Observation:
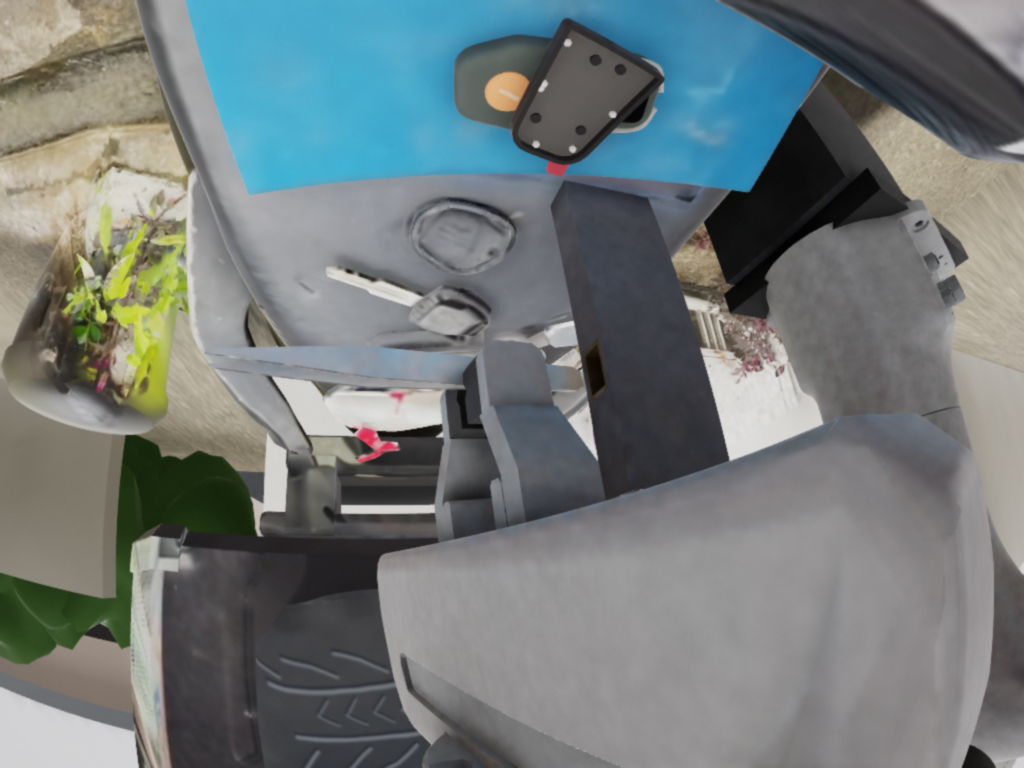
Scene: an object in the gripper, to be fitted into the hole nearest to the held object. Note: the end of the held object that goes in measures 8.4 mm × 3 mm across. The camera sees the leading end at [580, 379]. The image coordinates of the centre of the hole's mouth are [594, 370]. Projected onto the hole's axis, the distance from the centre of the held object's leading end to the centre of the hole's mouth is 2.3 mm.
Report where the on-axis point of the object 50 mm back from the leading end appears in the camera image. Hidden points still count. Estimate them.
[428, 370]
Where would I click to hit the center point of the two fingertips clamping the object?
[486, 363]
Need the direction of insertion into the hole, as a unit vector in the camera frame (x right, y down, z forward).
[0.95, 0.04, 0.31]
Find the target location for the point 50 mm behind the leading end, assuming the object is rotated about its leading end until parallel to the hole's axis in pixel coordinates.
[421, 373]
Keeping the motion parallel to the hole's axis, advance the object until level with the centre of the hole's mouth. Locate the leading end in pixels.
[587, 380]
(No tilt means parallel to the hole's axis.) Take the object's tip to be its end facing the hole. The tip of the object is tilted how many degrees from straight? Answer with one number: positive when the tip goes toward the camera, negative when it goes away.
-10°
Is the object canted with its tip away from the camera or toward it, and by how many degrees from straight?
Tip away from the camera, 10°
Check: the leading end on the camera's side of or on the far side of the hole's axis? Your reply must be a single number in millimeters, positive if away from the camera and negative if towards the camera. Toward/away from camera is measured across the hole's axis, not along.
5
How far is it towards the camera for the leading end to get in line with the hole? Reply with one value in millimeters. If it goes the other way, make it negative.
5
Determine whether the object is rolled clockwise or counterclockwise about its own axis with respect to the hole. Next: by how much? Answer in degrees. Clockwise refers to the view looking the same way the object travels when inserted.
clockwise, 2°
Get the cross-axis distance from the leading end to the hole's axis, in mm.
6 mm
